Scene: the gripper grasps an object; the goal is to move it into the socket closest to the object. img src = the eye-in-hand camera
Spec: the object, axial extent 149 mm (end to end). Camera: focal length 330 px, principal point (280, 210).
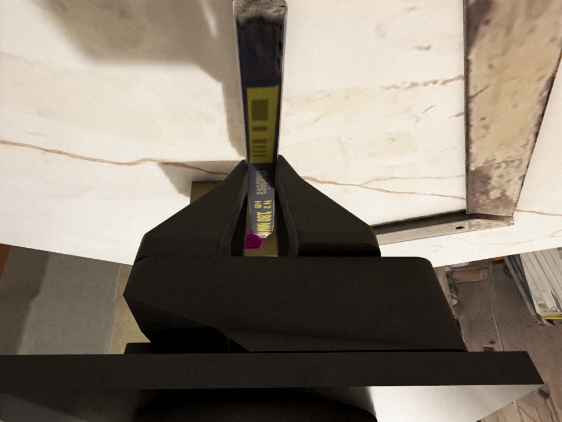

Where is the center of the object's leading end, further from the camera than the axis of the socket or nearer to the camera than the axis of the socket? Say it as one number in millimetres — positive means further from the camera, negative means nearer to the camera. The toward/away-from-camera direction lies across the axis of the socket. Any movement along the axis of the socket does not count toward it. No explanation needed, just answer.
-3.2
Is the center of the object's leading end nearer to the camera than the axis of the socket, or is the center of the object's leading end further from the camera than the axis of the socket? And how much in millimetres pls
Nearer, 3.2 mm
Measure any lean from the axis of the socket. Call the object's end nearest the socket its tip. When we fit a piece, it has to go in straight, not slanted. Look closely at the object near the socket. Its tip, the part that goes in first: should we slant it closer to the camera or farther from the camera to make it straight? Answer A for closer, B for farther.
B
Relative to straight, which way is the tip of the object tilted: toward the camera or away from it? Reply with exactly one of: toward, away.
toward
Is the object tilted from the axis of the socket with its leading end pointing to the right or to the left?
Left
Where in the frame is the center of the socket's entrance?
(249, 241)
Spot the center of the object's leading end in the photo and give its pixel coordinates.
(262, 237)
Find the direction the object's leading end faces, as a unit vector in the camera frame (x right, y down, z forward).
[-0.05, 0.45, 0.89]
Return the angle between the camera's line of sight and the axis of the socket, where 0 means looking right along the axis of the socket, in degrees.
19°
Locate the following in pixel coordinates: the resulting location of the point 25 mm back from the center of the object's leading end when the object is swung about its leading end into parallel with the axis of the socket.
(259, 223)
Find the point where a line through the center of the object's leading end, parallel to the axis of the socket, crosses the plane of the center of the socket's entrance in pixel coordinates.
(263, 240)
